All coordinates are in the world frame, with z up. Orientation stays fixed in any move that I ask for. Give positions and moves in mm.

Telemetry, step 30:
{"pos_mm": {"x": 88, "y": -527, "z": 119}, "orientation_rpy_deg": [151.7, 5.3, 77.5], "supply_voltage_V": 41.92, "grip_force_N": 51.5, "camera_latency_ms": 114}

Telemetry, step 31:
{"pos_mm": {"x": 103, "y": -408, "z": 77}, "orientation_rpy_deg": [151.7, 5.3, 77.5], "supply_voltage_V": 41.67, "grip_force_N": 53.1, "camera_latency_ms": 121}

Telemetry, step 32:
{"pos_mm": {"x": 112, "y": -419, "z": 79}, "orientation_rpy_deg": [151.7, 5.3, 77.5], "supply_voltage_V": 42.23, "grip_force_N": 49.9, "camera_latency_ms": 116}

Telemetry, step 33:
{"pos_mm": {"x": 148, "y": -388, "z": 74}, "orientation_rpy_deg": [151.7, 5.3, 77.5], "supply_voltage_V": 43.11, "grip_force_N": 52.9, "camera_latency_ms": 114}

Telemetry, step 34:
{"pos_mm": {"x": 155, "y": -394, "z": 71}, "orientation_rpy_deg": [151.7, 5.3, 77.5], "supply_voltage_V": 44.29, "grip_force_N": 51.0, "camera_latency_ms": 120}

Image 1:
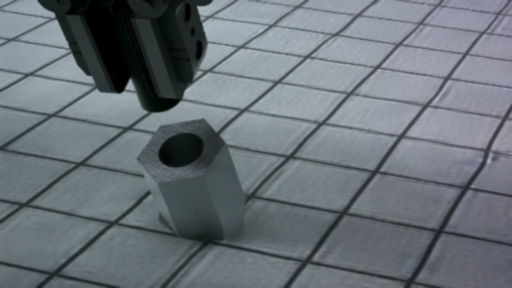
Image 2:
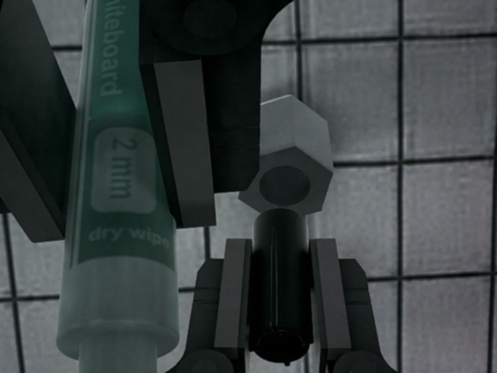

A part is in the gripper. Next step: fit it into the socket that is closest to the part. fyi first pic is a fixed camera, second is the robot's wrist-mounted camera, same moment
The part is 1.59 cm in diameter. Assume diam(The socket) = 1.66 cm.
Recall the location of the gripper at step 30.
{"x": 88, "y": -527, "z": 119}

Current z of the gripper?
71 mm
